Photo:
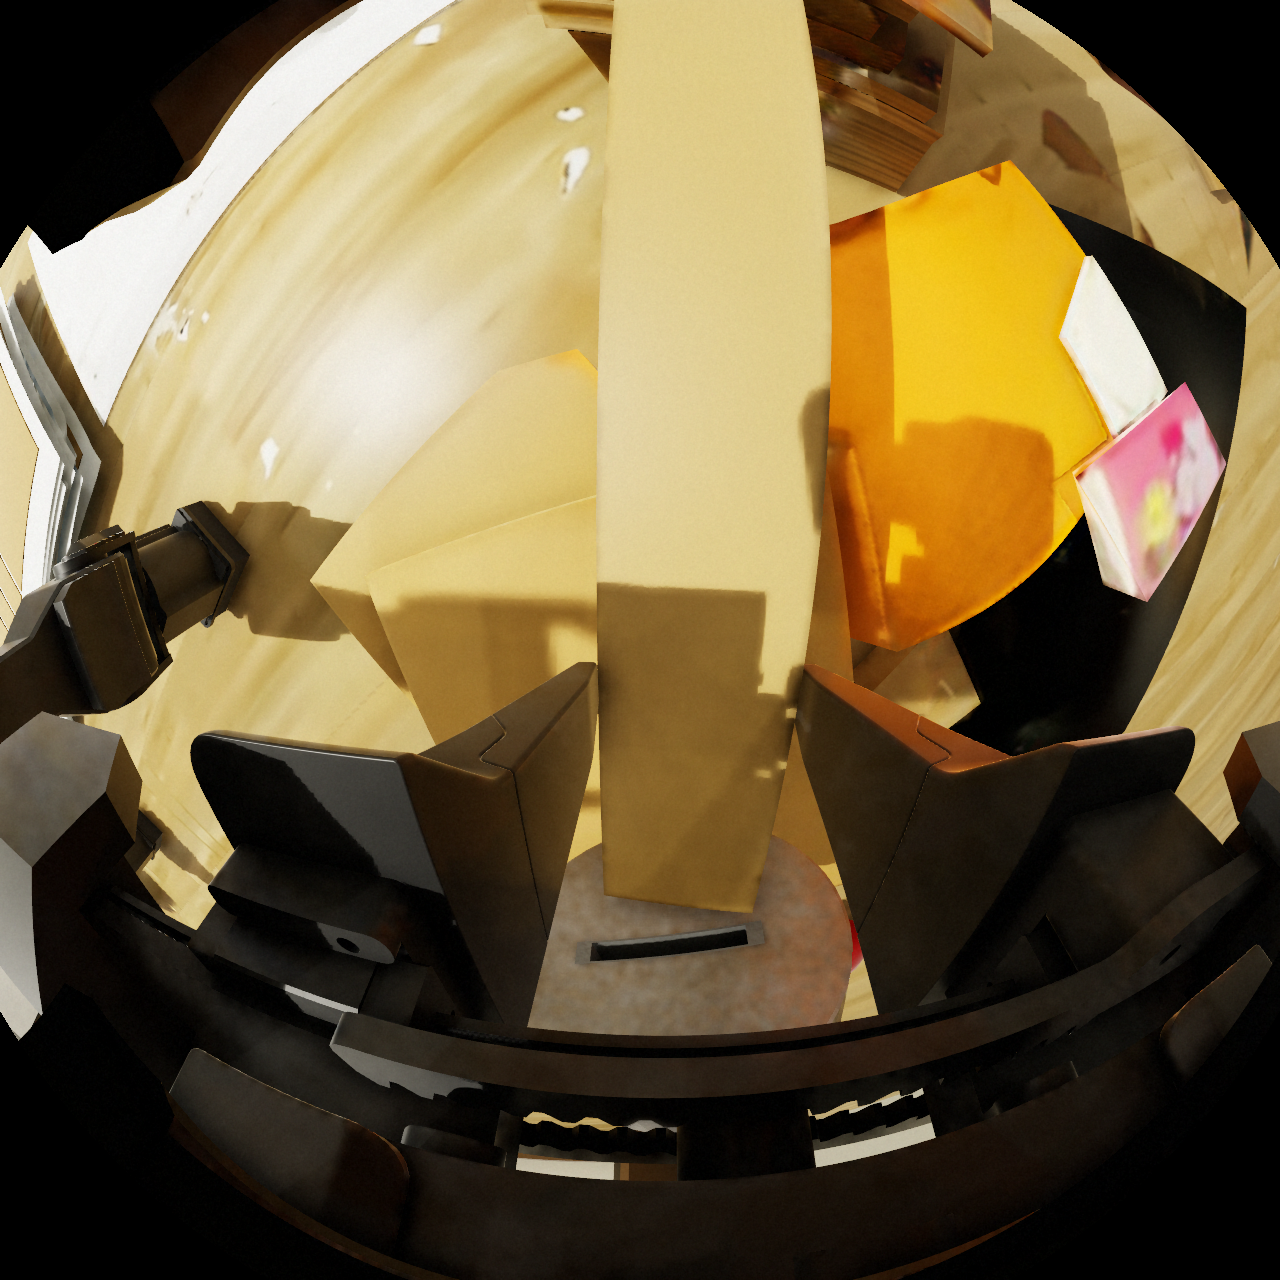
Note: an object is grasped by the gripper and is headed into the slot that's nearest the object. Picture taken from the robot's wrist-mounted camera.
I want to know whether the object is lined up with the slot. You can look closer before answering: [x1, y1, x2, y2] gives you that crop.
[140, 260, 890, 1010]
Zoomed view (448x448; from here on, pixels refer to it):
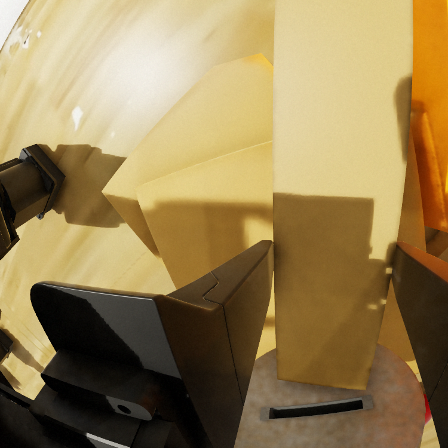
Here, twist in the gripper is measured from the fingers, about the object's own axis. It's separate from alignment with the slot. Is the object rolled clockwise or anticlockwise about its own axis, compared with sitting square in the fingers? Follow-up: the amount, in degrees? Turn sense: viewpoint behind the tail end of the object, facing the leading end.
10° clockwise
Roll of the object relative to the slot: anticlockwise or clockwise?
Clockwise
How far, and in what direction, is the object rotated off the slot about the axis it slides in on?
10 degrees clockwise
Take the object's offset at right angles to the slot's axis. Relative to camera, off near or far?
Far
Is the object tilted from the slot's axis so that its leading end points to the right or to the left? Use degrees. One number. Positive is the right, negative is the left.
-15
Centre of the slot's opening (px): [314, 409]
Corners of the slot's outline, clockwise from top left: [269, 407], [361, 397], [363, 408], [268, 418]
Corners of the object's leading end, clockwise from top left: [278, 376], [365, 388], [365, 391], [277, 379]
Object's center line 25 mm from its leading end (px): [324, 351]
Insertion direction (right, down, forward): [0.23, 0.88, 0.41]
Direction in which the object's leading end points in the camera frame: [-0.02, 0.92, 0.38]
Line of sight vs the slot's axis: 32°
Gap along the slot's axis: 14.0 mm
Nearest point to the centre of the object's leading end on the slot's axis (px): [309, 396]
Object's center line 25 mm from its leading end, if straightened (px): [310, 354]
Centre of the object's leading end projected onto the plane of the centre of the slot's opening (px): [325, 399]
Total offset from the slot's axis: 8.3 mm
